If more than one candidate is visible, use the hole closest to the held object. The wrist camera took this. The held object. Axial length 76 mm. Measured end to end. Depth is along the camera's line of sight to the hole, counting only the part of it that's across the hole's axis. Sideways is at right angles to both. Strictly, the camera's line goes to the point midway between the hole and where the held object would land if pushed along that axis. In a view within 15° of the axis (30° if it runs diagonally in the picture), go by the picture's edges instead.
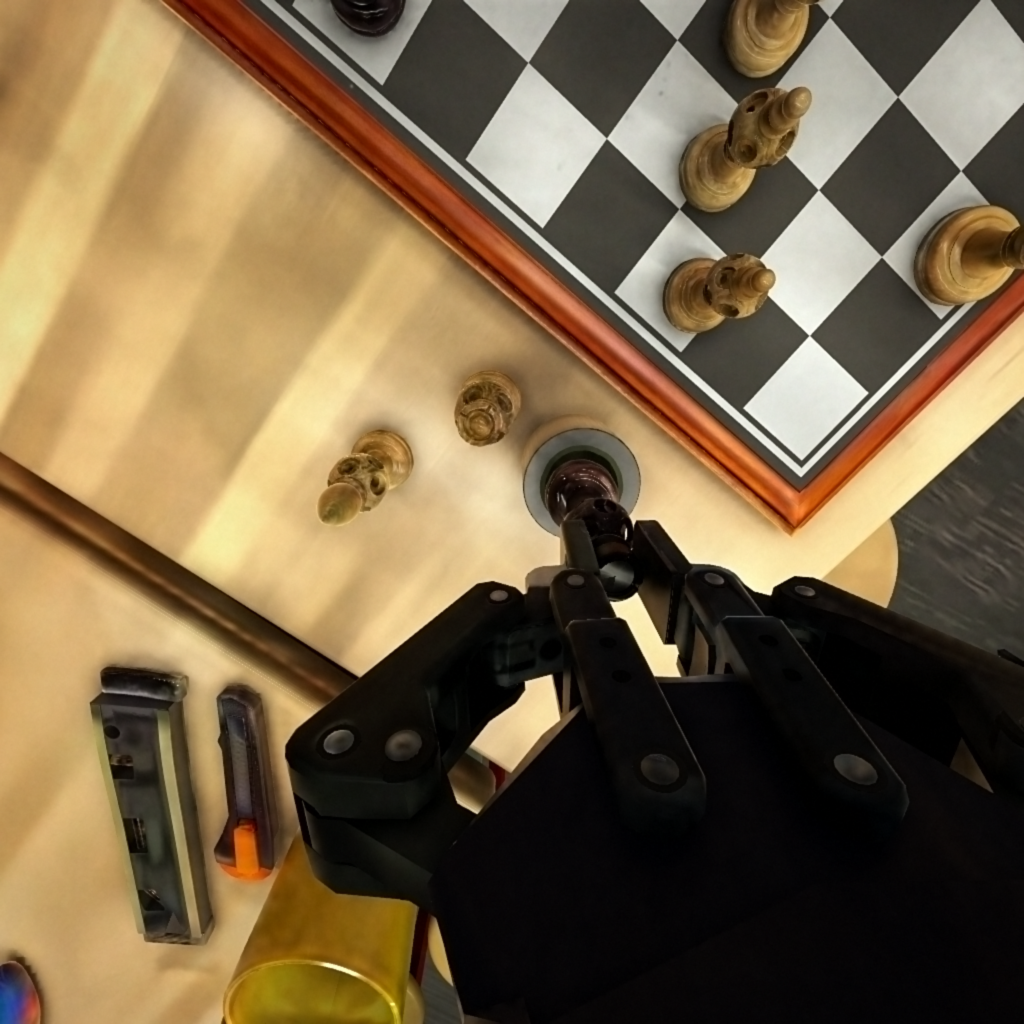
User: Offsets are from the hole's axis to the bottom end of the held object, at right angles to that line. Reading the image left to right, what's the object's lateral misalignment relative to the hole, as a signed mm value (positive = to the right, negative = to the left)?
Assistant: -2 mm
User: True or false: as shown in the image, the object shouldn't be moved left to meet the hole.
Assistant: True
